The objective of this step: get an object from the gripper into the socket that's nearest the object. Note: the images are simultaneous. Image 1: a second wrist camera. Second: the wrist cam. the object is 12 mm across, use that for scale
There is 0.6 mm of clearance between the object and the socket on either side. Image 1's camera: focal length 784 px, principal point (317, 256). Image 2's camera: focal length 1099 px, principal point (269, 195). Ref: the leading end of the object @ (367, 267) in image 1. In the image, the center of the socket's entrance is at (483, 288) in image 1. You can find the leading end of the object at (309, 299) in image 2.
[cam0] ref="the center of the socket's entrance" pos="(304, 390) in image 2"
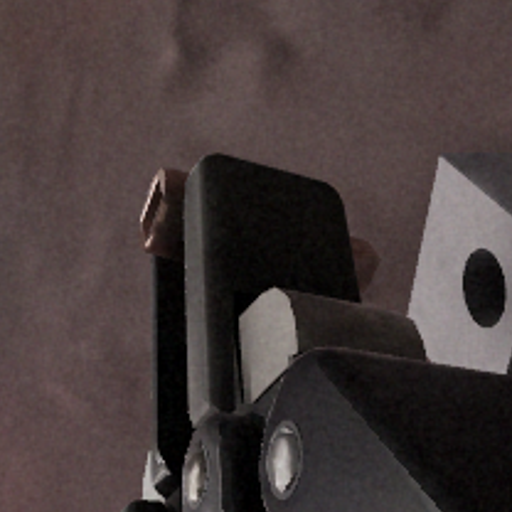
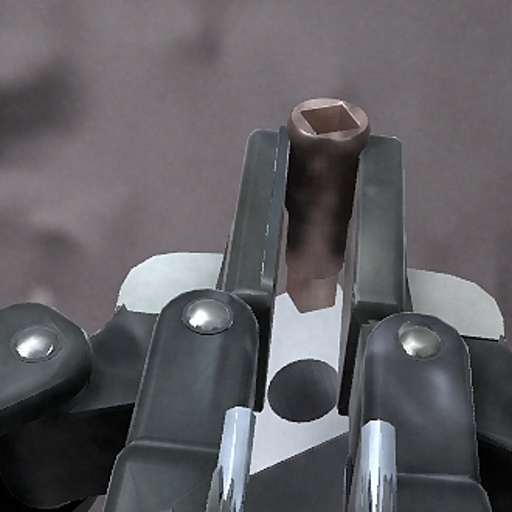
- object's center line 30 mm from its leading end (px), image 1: (179, 216)
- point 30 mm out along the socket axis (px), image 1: (311, 302)
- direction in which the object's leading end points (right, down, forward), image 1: [0.88, 0.24, 0.41]
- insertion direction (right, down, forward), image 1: [0.94, -0.06, 0.34]
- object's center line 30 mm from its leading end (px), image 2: (327, 141)
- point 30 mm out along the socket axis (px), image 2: (269, 279)
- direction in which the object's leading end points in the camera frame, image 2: [-0.06, 0.81, 0.58]
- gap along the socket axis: 21.4 mm
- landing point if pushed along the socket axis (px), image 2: (331, 376)
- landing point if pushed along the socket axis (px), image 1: (489, 258)

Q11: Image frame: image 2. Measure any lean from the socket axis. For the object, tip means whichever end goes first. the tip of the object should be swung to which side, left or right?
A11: right

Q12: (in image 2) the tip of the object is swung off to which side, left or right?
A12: left

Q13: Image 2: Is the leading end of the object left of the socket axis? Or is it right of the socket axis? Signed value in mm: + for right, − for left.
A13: 5.2

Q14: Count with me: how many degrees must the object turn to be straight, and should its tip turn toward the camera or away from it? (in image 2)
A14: 7 degrees, away from the camera.

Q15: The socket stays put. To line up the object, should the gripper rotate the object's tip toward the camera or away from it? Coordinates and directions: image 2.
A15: Rotate the tip 7° away from the camera.

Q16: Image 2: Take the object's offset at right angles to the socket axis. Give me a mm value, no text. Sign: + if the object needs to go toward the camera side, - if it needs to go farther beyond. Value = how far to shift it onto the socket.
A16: 1.2

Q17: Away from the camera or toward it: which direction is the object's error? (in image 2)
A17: Away from the camera.

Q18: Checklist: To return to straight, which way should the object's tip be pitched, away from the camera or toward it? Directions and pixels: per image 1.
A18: The tip should be pitched 6° toward the camera.

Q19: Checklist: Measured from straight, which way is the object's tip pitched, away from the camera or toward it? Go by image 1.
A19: The tip is pitched 6° away from the camera.
